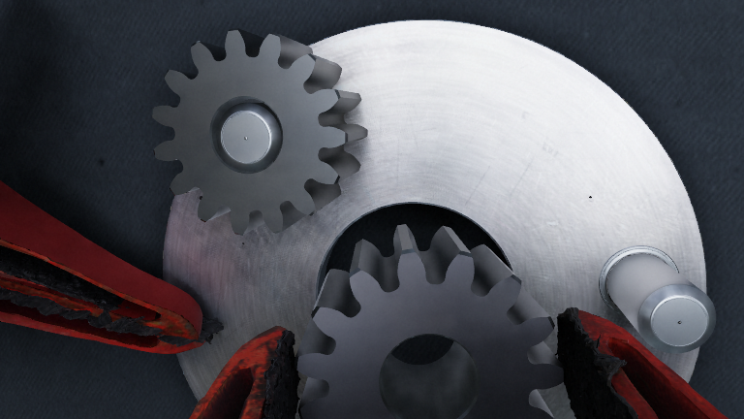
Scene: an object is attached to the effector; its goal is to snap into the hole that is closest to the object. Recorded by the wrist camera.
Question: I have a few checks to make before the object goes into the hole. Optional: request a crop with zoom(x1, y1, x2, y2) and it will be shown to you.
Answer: zoom(210, 39, 590, 419)
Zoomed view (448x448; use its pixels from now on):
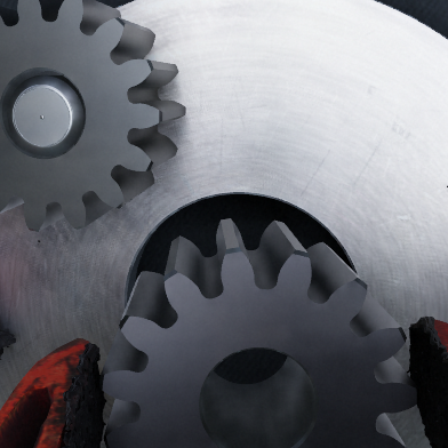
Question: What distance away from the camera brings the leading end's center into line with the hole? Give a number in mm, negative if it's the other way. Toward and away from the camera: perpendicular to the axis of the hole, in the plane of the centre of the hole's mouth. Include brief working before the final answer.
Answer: Leading end at (245, 340), hole at (240, 310)
Gap along the axis ≈ 29.4 mm
Pushed straight in, it lands at (255, 288)
Its miss has a component of 24.4 px towards the camera
Scale that way ≈ 4.46 px/mm
Offset = 24.4 / 4.46 = 5.5 mm
=> 5.5
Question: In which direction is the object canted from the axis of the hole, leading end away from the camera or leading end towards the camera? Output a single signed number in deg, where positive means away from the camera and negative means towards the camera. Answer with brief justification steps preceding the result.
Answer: Leading end at (245, 340)
20 mm back along its center line: (255, 388)
If it were straight, that would be at (234, 394)
The difference has a component of 9.9 px towards the camera
At about 6.62 px/mm, that's 9.9 / 6.62 = 1.5 mm
Its rear end leans asin(1.5 / 20) = 4° that way, so its leading end points away from the camera
=> 4
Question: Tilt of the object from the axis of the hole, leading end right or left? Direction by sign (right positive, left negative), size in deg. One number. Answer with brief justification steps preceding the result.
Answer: Leading end at (245, 340)
20 mm back along its center line: (255, 388)
If it were straight, that would be at (234, 394)
The difference has a component of 18.7 px right
At about 7.21 px/mm, that's 18.7 / 7.21 = 2.6 mm
Its rear end leans asin(2.6 / 20) = 7° that way, so its leading end points left
=> -7
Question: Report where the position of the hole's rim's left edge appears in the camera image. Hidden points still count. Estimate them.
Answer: (127, 282)
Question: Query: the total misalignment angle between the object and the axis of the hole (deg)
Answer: 9°
